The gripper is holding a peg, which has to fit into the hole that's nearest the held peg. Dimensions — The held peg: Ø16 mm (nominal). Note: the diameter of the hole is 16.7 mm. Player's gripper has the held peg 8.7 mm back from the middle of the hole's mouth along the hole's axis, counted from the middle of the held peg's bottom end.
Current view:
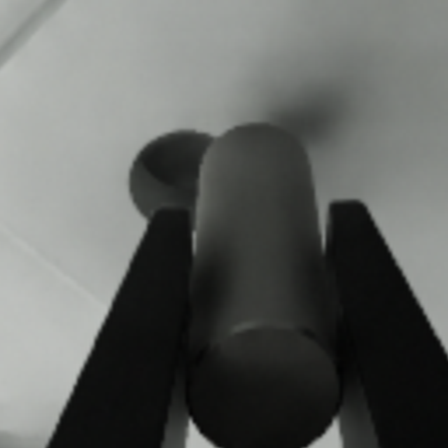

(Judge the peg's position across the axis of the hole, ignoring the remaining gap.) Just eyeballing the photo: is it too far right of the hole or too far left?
It's too far right.

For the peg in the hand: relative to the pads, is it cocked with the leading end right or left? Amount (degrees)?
0°

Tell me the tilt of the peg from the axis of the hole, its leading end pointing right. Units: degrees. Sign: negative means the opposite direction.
1

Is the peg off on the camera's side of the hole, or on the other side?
the camera's side

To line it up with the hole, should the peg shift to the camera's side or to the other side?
the other side
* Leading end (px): (255, 173)
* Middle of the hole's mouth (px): (185, 182)
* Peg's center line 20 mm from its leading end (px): (258, 245)
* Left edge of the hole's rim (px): (129, 183)
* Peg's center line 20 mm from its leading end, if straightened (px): (260, 249)
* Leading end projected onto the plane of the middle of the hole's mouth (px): (254, 146)
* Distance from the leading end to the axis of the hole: 12 mm
